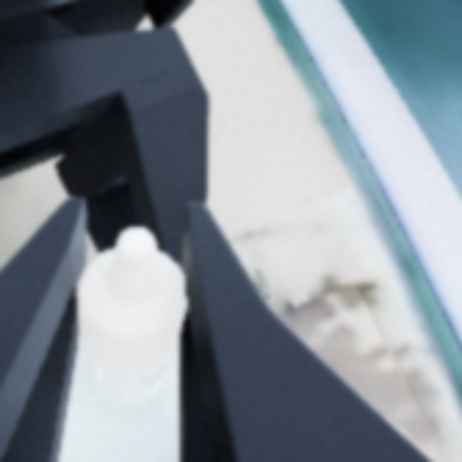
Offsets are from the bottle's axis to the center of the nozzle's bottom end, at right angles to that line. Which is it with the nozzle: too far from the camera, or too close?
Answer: Too far from the camera, 2.4 mm.
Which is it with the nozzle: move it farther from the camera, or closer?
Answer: Move it closer to the camera, 2.4 mm.
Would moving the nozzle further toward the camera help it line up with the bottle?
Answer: Yes
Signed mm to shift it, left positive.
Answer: -2.5 mm
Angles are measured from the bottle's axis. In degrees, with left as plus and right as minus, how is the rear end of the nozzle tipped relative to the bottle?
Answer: +6°
